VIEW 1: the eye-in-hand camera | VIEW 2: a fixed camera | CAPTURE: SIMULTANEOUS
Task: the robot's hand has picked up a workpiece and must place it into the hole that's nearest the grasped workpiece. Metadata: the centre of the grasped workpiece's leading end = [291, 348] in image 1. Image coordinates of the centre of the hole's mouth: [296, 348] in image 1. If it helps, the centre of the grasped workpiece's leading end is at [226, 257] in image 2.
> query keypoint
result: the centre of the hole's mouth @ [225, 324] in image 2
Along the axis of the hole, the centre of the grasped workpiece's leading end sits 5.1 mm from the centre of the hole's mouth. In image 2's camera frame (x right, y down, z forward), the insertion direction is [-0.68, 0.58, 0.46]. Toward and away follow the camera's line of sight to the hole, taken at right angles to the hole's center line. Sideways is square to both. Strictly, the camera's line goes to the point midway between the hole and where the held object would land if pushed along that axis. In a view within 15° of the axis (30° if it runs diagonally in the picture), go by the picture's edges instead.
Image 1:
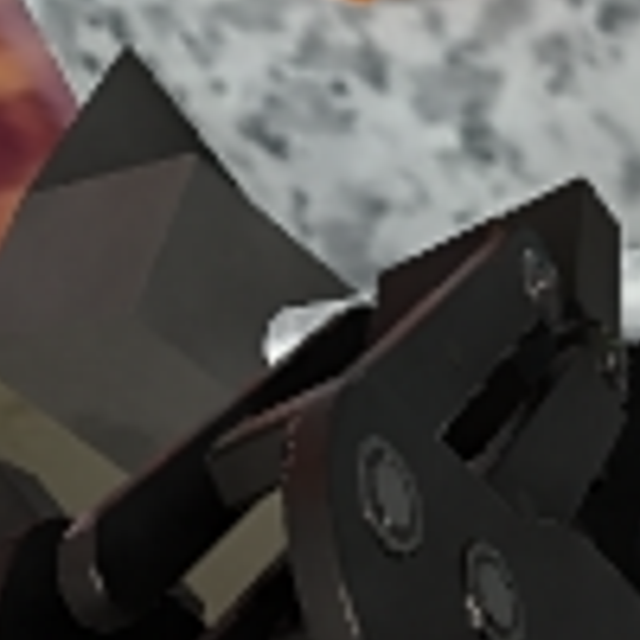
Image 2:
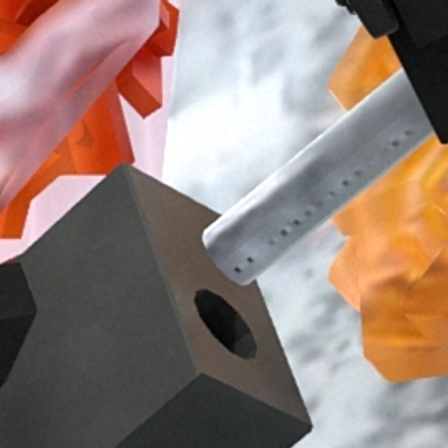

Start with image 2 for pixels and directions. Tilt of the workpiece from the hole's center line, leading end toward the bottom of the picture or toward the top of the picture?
Up

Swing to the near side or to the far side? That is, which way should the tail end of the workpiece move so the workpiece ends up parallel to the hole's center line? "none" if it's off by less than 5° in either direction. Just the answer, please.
none

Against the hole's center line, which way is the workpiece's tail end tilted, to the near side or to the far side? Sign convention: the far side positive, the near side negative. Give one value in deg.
0

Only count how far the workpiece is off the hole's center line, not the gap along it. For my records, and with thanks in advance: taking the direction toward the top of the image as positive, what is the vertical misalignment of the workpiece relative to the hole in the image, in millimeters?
+5.8 mm

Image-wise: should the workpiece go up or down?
Down
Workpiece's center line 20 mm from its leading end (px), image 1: [430, 326]
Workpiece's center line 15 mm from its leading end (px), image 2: [322, 179]
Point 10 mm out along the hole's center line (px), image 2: [287, 271]
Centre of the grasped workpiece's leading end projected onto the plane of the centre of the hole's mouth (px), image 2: [196, 284]
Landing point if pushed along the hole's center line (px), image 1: [259, 352]

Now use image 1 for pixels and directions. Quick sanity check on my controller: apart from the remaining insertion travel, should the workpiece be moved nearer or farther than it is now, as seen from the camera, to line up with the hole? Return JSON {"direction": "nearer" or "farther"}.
{"direction": "farther"}
